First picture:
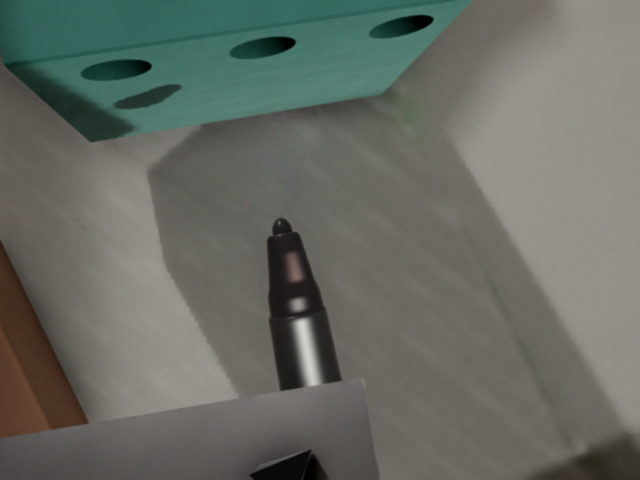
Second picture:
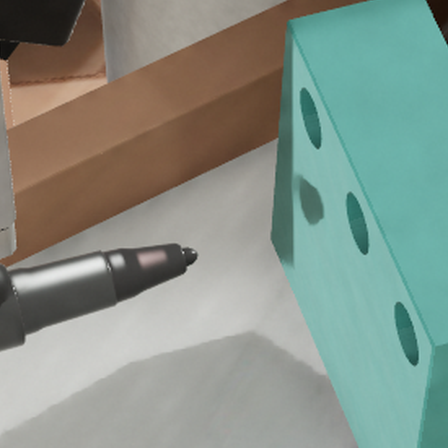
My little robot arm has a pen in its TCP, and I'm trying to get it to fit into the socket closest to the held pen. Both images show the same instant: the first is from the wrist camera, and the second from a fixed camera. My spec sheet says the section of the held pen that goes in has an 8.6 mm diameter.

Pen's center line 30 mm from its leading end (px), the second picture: (43, 296)
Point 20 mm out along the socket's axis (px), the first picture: (283, 156)
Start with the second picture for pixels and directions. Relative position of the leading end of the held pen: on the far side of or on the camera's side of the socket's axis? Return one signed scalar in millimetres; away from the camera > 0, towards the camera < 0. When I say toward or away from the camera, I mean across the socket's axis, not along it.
2
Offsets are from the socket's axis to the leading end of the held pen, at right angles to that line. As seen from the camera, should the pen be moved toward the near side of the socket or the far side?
near
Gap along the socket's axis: 31 mm
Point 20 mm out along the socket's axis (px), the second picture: (256, 249)
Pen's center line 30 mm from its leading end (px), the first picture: (310, 379)
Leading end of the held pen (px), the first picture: (279, 217)
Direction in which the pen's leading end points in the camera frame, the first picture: [-0.18, -0.98, -0.03]
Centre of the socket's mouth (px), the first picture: (262, 48)
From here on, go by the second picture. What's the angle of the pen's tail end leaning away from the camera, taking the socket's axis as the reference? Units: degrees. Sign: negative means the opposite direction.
2
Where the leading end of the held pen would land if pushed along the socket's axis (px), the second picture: (352, 213)
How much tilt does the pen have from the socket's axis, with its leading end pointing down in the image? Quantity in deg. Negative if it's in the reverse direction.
-1
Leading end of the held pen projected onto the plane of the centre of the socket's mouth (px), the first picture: (247, 51)
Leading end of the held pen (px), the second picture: (197, 253)
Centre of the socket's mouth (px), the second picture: (357, 223)
